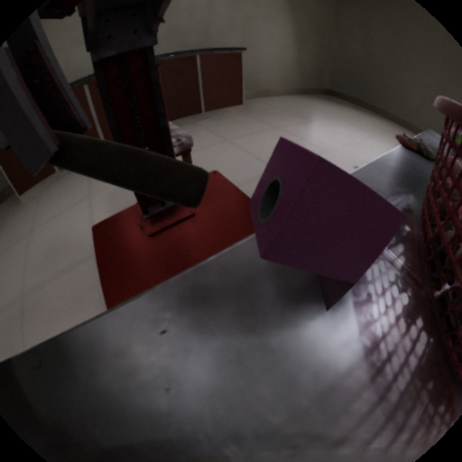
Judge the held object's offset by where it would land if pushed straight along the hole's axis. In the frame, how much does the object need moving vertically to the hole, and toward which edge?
5 mm, toward the top edge
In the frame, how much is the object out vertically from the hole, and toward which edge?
5 mm, toward the bottom edge
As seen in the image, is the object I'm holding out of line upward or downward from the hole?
downward
